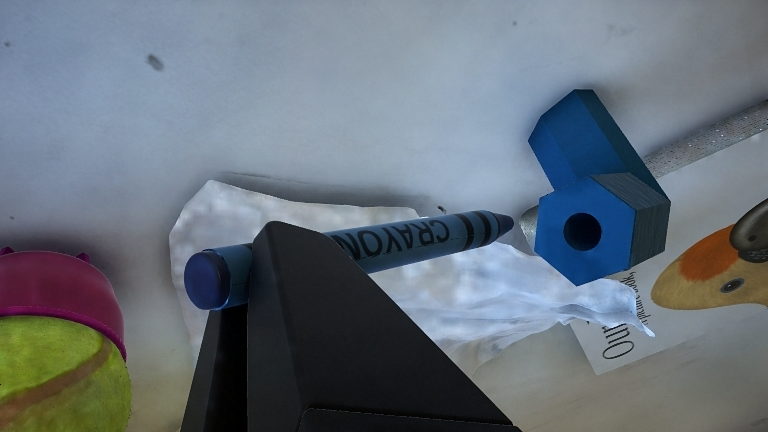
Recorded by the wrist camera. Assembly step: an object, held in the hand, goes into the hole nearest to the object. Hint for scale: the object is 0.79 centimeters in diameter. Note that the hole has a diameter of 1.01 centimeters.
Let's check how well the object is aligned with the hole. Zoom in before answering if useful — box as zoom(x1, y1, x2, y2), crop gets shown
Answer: zoom(430, 120, 660, 350)
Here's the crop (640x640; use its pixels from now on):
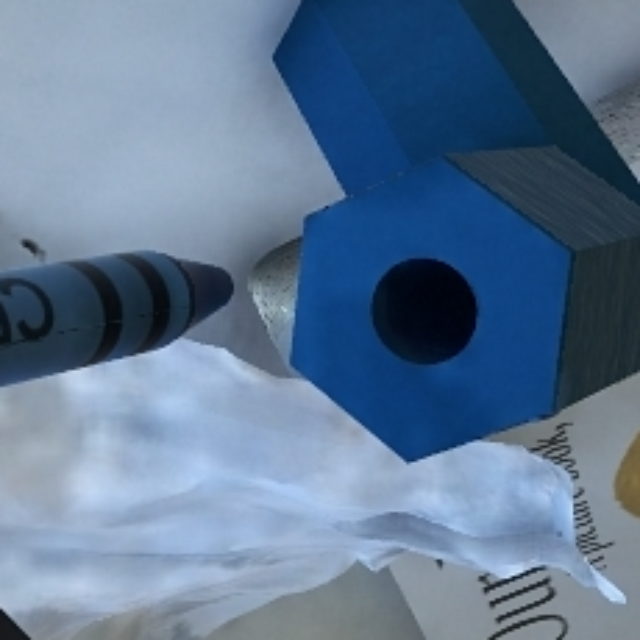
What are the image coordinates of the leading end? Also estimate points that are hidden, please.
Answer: [216, 286]
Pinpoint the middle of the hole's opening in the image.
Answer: [423, 311]
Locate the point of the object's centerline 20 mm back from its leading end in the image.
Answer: [95, 310]
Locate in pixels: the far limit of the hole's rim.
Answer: [372, 322]
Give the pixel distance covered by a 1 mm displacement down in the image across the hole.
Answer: 10.7
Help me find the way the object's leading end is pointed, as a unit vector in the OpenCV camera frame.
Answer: [0.60, -0.08, 0.79]
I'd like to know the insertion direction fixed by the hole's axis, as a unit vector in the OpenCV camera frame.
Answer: [0.59, -0.08, 0.80]
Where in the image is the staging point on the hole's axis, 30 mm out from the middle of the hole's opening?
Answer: [294, 347]
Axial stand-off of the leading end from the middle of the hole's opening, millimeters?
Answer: 29.2 mm
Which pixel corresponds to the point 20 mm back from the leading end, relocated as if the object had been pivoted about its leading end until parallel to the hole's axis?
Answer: [98, 309]
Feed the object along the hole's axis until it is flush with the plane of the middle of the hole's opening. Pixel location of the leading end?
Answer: [349, 261]
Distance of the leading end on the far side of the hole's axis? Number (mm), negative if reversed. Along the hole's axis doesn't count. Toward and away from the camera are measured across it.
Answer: 5.8
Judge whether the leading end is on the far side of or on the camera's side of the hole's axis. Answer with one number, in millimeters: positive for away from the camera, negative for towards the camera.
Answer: 5.8
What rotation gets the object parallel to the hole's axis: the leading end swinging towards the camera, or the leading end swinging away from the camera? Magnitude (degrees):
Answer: 1 degree away
